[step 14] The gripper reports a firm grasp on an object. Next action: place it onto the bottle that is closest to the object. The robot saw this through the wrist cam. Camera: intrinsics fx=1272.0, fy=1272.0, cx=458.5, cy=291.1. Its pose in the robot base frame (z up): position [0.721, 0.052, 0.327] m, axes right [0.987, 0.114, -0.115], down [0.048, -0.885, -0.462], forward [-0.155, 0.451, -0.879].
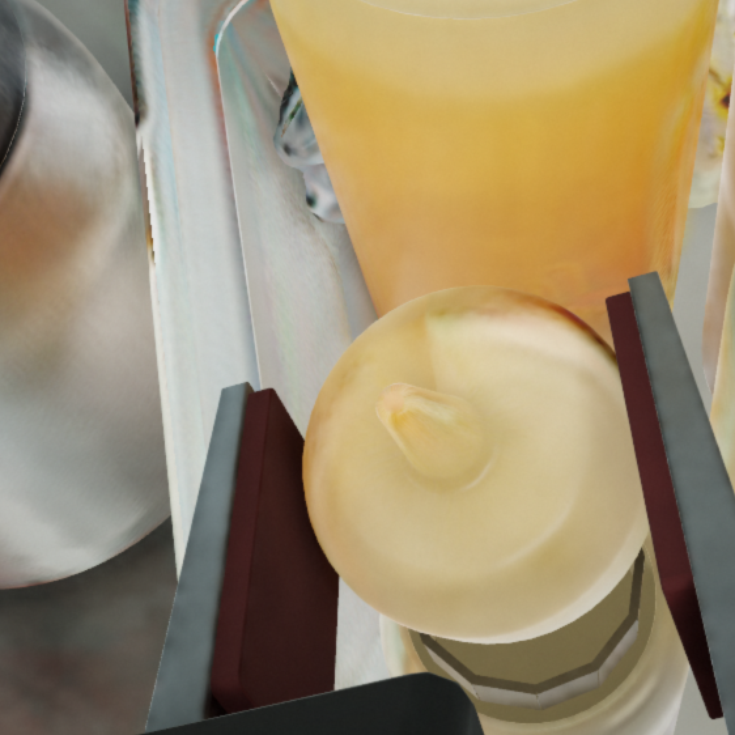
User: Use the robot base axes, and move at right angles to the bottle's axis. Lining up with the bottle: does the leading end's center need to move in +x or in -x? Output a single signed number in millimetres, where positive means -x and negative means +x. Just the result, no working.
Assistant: -1.4
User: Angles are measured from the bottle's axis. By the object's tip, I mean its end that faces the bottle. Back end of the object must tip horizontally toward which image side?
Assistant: Right
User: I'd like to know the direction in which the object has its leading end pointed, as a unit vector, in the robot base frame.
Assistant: [0.13, 0.18, -0.97]
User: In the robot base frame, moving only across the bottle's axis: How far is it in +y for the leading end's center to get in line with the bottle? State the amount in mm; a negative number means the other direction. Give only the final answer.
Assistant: -2.8
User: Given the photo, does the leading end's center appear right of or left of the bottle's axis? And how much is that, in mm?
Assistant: left, 0.4 mm
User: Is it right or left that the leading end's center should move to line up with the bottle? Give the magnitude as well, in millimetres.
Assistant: right, 0.4 mm
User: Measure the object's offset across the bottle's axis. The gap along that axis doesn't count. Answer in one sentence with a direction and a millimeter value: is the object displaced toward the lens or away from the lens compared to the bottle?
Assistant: It is displaced 3.1 mm away from the lens.
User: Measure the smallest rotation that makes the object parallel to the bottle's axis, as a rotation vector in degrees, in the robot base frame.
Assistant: [-11, 8, 0]
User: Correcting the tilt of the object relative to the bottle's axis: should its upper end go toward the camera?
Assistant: no
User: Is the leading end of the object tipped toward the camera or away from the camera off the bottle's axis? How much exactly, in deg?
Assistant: away, 7°
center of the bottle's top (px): [522, 568]
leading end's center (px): [493, 471]
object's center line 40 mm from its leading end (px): [397, 404]
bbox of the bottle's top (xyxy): [404, 455, 643, 692]
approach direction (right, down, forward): [0.12, 0.46, 0.88]
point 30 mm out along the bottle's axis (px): [505, 506]
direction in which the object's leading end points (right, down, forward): [0.26, 0.30, 0.92]
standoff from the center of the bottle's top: 35.0 mm
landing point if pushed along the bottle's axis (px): [514, 549]
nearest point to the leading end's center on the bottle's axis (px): [502, 493]
